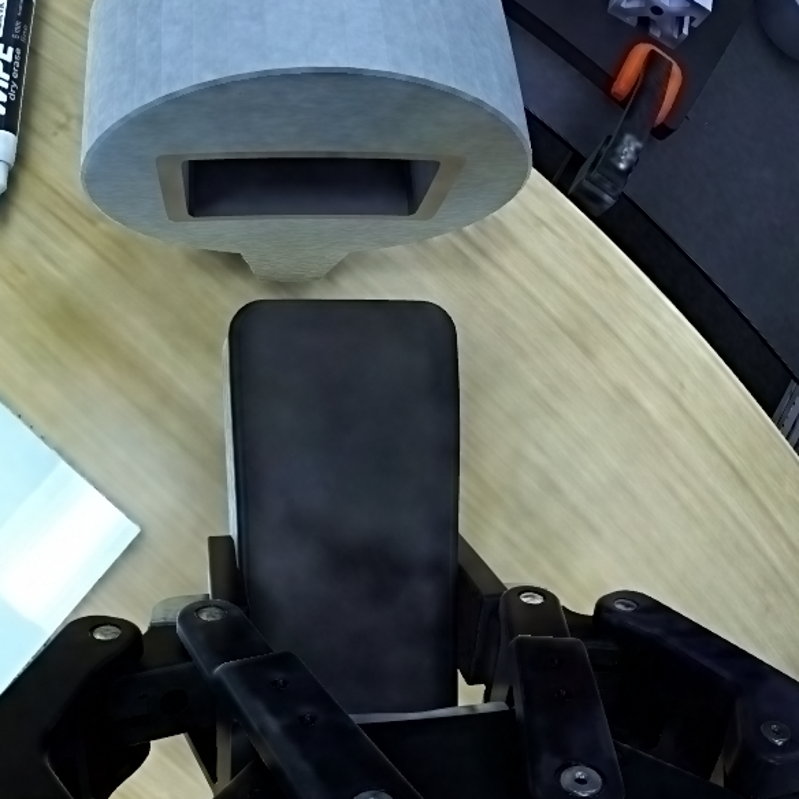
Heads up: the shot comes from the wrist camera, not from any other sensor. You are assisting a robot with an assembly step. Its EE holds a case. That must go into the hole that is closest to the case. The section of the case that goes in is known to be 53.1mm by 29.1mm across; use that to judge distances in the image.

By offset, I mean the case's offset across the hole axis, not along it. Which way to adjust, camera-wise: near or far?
Near.
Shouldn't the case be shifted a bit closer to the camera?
Yes
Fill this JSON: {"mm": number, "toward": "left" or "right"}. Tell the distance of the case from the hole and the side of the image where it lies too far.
{"mm": 4.8, "toward": "right"}
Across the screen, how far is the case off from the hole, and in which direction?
4.8 mm to the right
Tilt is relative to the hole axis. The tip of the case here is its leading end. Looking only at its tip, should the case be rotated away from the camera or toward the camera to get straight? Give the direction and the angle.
Toward the camera, 2°
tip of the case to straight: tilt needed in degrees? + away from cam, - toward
-2°
